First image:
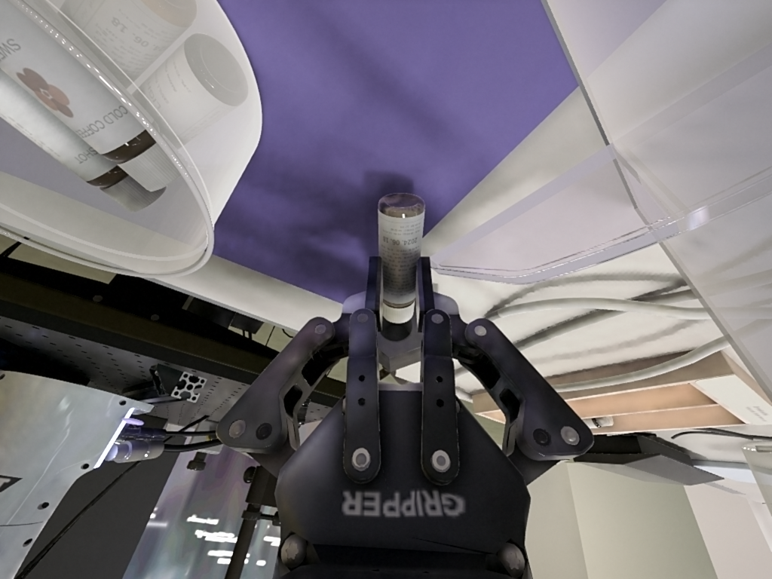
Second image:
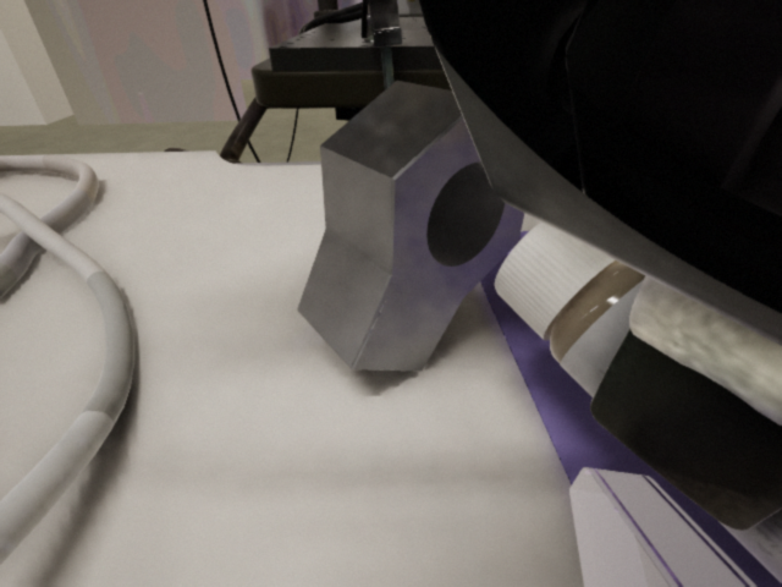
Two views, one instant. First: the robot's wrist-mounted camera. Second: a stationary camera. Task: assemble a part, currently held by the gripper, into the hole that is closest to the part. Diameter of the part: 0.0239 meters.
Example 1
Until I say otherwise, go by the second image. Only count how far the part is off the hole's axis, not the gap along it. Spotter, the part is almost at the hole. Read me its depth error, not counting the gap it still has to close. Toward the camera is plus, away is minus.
+1.6 mm

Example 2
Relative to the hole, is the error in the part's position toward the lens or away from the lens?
Toward the lens

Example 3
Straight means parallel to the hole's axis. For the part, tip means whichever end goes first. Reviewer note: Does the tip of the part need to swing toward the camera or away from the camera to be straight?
The tip needs to swing 9° away from the camera.

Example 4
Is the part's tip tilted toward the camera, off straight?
Yes.

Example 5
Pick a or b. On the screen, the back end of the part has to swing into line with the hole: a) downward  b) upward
b

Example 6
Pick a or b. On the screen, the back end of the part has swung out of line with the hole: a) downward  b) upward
a

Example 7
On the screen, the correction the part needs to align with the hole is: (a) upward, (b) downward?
(a) upward
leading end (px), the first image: (397, 312)
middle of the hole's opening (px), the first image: (395, 325)
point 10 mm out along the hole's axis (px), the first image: (395, 319)
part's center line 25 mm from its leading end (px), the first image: (398, 283)
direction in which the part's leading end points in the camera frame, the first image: [0.00, 0.78, 0.63]
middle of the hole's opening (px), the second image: (468, 217)
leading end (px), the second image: (533, 252)
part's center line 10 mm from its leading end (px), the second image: (573, 286)
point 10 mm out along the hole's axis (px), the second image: (501, 232)
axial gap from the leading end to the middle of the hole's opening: 1.97 cm
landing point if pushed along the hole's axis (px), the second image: (462, 218)
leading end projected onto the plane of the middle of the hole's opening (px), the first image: (397, 326)
